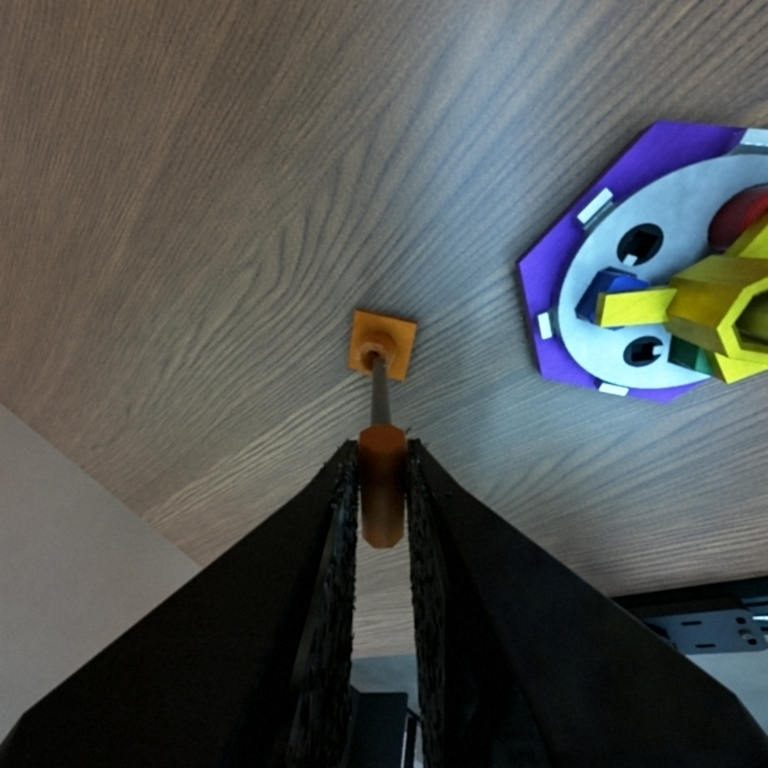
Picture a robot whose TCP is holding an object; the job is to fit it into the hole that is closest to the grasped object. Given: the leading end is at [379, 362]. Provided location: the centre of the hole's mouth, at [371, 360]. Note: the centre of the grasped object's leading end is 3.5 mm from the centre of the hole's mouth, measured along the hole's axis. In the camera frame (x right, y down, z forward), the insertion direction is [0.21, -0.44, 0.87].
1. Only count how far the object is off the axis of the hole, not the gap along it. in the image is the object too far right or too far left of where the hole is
too far right
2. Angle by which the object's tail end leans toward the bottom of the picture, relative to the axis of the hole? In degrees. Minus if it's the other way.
-3
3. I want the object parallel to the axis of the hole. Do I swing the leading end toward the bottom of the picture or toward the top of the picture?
up
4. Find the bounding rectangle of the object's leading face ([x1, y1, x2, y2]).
[374, 357, 384, 367]
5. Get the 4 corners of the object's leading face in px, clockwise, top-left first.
[374, 357], [384, 357], [384, 367], [374, 367]
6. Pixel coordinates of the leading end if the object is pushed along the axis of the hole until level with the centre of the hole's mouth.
[380, 360]
